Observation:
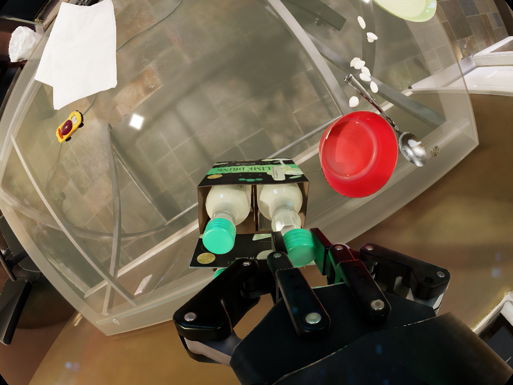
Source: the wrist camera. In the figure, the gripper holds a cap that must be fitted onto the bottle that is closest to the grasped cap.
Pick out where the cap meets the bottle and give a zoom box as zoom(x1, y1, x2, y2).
zoom(240, 190, 340, 290)
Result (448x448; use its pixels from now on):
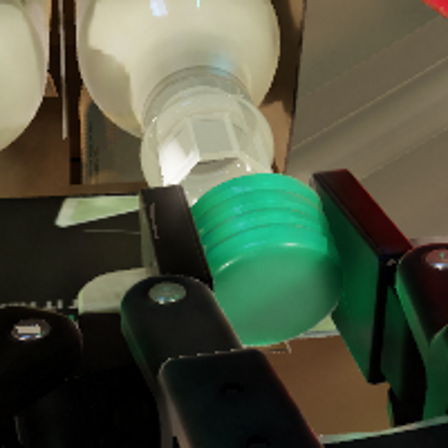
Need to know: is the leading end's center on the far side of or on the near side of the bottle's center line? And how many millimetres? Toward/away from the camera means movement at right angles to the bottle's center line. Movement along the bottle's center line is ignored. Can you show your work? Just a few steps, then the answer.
Leading end at x=251, y=225, bottle at x=219, y=199
Gap along the axis ≈ 3.7 mm
Pushed straight on, it lands at x=248, y=214
Its miss has a component of 21.8 px to the far side
Scale that way ≈ 4.74 px/mm
Offset = 21.8 / 4.74 = 4.6 mm
=> far side, 4.6 mm
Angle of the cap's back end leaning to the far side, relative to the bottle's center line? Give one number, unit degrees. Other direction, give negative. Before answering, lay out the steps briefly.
If it were straight, the cap would be seen about 35° from end-on
It's seen about 46° from end-on
Its back end leans 46 - 35 = 11° to the far side, so its leading end points to the near side
=> 11
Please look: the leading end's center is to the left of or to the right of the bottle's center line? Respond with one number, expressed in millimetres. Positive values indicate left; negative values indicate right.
-4.1
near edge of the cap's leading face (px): x=237, y=173
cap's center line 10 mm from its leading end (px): x=262, y=267
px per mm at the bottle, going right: 5.8
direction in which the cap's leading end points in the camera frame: [-0.04, -0.53, 0.85]
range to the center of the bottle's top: 17.0 cm
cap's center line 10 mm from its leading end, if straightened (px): x=261, y=258
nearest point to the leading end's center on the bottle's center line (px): x=222, y=211
